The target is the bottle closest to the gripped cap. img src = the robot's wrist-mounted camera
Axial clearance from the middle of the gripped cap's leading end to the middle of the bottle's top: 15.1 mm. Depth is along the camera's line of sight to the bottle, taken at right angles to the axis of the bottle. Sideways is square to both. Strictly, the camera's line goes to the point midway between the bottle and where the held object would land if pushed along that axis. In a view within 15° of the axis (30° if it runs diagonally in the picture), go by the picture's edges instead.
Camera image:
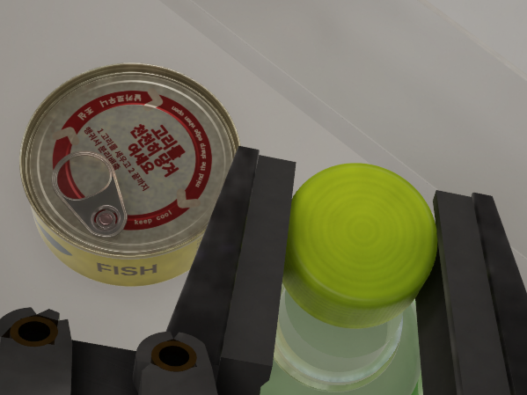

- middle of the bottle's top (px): (345, 298)
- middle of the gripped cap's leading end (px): (351, 255)
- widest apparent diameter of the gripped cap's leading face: 153 px
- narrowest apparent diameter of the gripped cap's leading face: 140 px
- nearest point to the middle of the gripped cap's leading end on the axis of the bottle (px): (357, 274)
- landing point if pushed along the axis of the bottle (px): (339, 280)
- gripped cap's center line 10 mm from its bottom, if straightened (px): (360, 236)
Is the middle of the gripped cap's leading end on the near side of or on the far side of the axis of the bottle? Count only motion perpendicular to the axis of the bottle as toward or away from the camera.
far side
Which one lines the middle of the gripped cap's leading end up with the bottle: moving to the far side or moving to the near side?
near side
